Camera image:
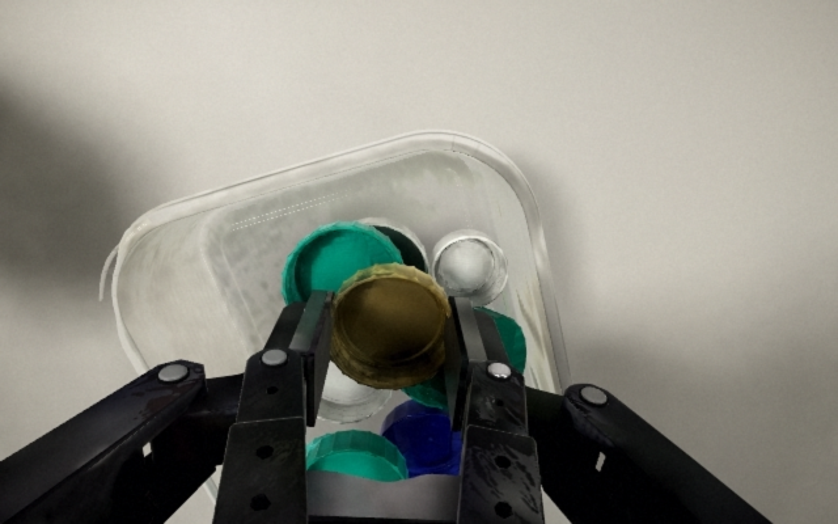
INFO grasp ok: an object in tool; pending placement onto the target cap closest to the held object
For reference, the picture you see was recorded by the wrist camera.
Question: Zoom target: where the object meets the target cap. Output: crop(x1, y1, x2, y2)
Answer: crop(170, 100, 510, 440)
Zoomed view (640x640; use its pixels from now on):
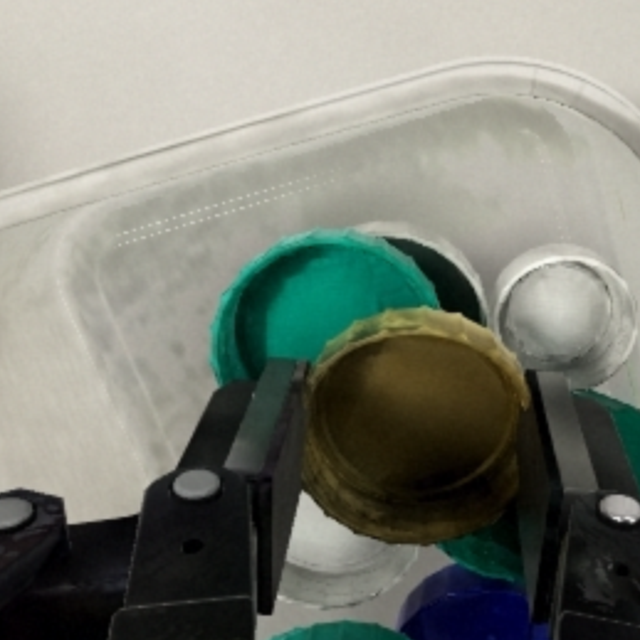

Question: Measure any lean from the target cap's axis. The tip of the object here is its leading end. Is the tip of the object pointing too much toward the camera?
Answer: Yes

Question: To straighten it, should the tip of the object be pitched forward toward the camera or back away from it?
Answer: The tip should be pitched back away from the camera.

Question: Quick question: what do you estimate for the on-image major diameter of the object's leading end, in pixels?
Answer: 229 px

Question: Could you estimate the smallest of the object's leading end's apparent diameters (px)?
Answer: 201 px

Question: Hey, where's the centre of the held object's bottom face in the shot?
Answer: (417, 409)

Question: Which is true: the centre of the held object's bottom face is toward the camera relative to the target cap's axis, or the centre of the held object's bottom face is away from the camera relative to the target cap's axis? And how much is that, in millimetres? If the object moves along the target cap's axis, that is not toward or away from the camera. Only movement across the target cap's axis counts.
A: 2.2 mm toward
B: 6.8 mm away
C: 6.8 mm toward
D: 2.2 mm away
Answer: B

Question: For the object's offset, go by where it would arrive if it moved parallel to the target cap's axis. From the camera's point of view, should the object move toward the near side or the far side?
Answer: Toward the near side.

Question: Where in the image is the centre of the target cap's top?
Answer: (328, 354)

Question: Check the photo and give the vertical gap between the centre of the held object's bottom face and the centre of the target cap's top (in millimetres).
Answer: 1.8 mm

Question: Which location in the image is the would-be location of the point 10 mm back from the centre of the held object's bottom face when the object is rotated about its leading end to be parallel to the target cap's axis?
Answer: (415, 436)

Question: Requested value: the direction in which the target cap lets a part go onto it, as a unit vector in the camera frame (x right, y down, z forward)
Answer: [-0.04, -0.31, 0.95]

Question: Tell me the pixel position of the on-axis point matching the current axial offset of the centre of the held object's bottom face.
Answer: (327, 357)
